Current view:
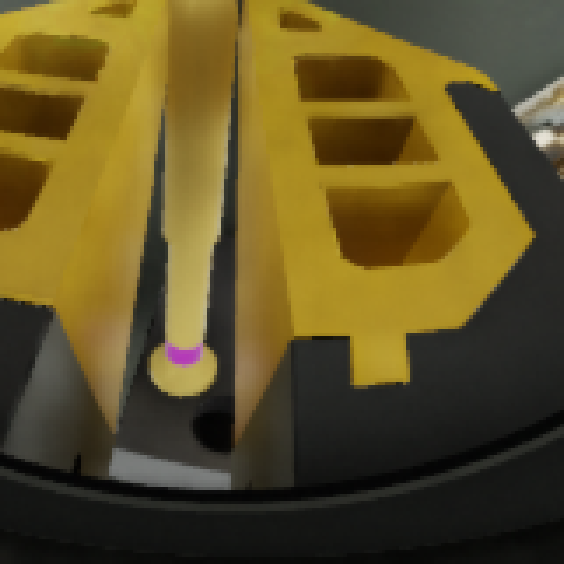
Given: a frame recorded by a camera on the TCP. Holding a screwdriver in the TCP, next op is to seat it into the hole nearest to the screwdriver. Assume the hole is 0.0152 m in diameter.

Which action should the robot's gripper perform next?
Swing the screwdriver's rear end 7 degrees right and 9 degrees closer to the camera, pivoting on its leading end. Move the screwdriver 13.1 mm right and 5.1 mm closer to the camera. Then guide it straight in.
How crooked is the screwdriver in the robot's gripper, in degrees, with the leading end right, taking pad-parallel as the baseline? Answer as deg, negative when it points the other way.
0
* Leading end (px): [182, 372]
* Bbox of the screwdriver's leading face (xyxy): [149, 348, 215, 398]
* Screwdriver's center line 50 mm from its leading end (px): [191, 228]
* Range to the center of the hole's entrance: 17.2 cm
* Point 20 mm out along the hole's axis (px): [240, 398]
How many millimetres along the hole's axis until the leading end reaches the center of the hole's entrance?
Hard to tell at this size: roughly 0 to 16 mm. A closer look would help.
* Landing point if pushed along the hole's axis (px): [178, 387]
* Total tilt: 11 degrees
